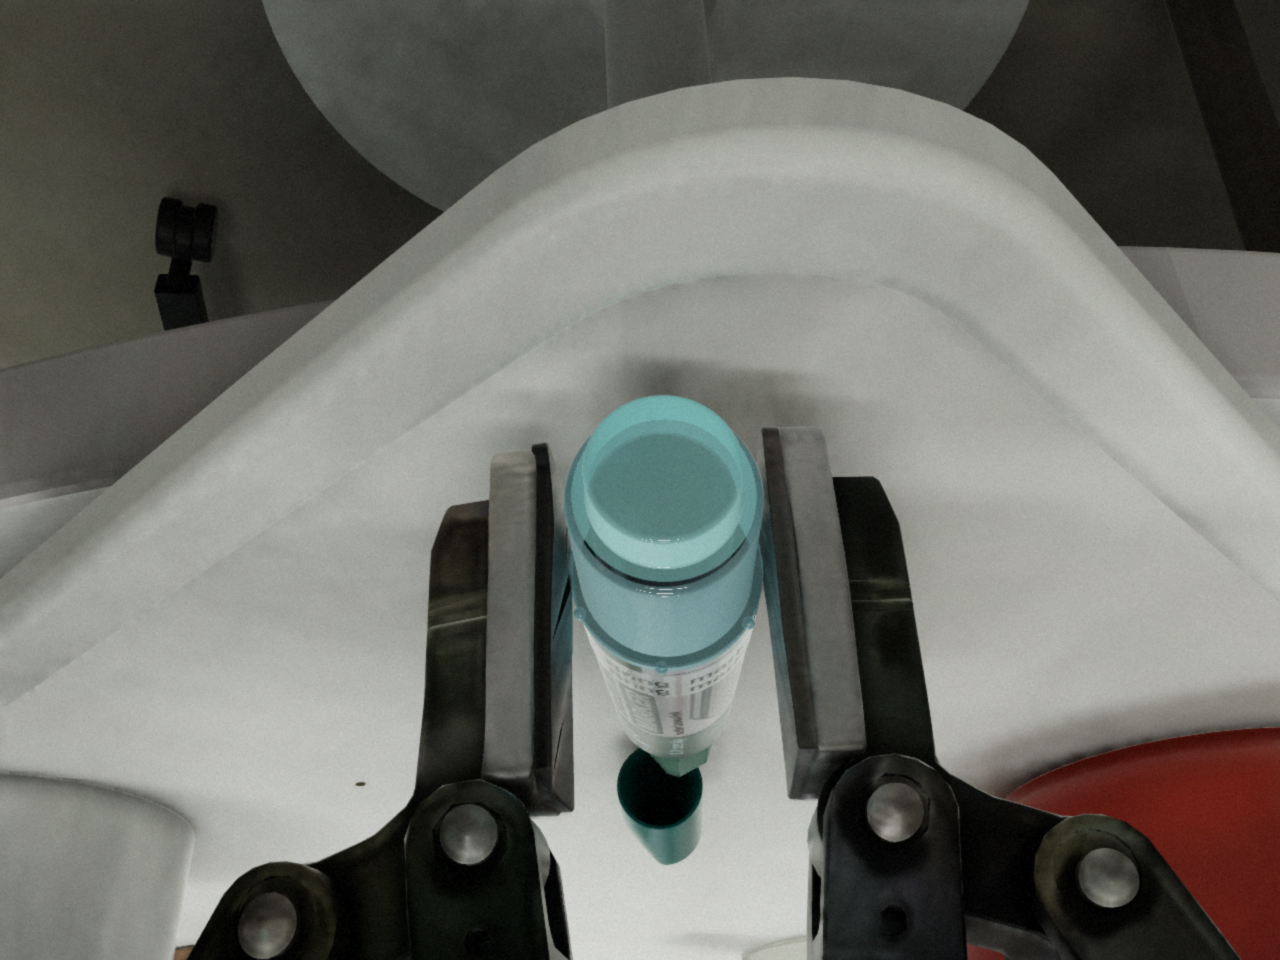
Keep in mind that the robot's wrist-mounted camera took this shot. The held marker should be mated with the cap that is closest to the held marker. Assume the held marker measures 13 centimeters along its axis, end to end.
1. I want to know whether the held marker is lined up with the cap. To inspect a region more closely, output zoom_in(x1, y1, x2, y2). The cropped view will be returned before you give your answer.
zoom_in(530, 590, 860, 920)
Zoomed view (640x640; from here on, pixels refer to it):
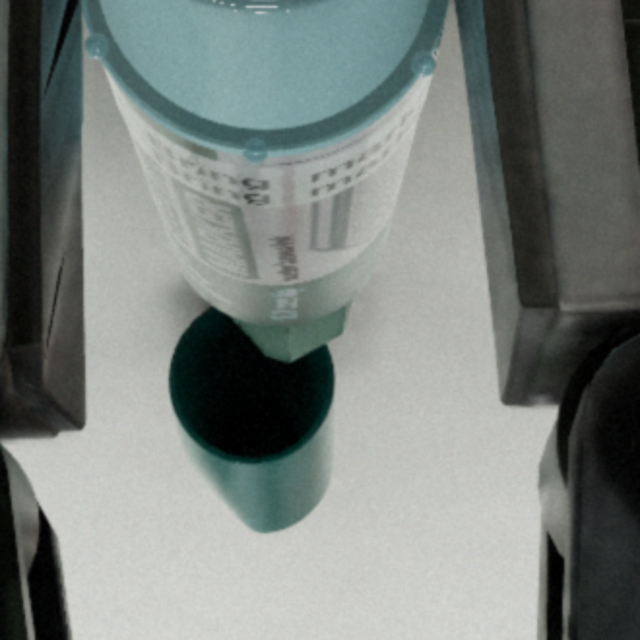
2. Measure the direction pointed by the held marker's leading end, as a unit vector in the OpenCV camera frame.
[0.04, 0.39, 0.92]
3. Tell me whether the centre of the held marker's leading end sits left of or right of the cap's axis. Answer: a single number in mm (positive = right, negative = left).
3.6
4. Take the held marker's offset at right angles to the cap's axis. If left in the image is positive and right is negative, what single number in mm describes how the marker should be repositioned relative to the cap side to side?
+3.6 mm
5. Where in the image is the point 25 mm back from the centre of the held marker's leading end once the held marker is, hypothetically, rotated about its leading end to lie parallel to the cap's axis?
[276, 188]
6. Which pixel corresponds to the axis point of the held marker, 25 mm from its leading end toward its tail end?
[278, 228]
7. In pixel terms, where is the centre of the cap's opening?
[252, 378]
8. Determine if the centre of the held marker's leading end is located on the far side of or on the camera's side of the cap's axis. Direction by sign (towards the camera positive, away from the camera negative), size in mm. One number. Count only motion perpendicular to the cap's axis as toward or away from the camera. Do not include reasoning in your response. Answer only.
-3.0
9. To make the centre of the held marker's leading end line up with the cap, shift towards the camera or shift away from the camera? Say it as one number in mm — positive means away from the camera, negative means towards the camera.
-3.0
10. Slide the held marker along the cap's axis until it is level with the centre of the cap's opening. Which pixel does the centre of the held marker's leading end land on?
[284, 348]
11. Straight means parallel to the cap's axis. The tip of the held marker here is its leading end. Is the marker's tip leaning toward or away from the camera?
It's leaning away from the camera.
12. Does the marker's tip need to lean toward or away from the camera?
It needs to lean toward the camera.
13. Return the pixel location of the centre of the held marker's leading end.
[280, 283]
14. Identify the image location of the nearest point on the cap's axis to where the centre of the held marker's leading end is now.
[247, 314]
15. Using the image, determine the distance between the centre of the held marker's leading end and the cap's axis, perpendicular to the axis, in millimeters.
4.7
